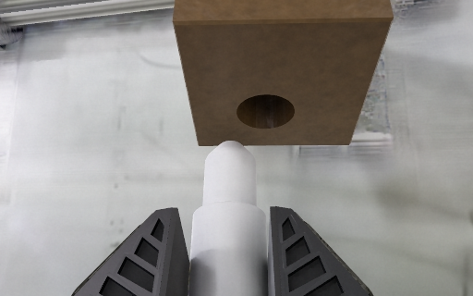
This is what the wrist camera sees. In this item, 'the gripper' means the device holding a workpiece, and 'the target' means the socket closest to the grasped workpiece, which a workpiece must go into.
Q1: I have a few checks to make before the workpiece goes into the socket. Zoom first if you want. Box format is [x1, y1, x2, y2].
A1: [110, 26, 380, 296]
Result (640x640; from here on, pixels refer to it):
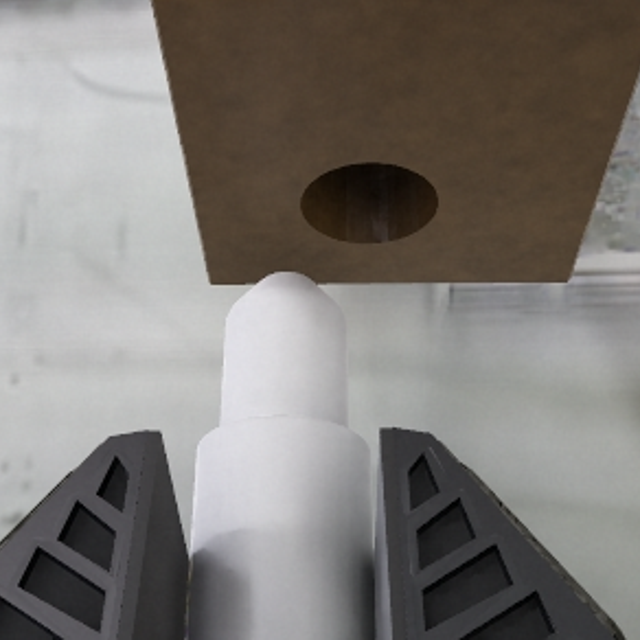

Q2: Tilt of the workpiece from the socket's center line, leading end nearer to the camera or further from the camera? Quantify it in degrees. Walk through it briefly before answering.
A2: If it were straight, the workpiece would be seen about 59° from end-on
It's seen about 57° from end-on
Its back end leans 59 - 57 = 2° nearer to the camera, so its leading end points further from the camera
So: further, 2°

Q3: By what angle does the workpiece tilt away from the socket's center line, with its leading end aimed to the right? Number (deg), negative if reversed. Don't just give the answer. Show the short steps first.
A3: Leading end at x=287, y=284
30 mm back along its center line: x=282, y=530
If it were straight, that would be at x=281, y=532
The difference has a component of 1.1 px to the right
At about 9.7 px/mm, that's 1.1 / 9.7 = 0.1 mm
Its back end leans asin(0.1 / 30) = 0° that way
So: 0

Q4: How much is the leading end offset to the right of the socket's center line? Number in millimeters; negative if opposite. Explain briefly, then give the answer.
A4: Leading end at x=287, y=284, socket at x=369, y=205
Gap along the axis ≈ 8.2 mm
Pushed straight in, it lands at x=288, y=227
Its miss has a component of 80.5 px to the left
Scale that way ≈ 8.34 px/mm
Offset = 80.5 / 8.34 = 9.7 mm
So: -9.7

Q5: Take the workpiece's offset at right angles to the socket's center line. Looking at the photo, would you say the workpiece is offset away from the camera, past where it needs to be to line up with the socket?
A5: Yes

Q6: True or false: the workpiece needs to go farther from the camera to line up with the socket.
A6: False

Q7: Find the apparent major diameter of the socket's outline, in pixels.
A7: 138 px

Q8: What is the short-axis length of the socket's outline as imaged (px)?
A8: 80 px

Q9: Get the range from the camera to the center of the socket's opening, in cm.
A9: 12.6 cm

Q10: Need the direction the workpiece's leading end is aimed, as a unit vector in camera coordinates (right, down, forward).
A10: [0.01, -0.84, 0.53]

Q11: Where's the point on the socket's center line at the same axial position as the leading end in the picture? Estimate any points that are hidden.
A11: x=370, y=264
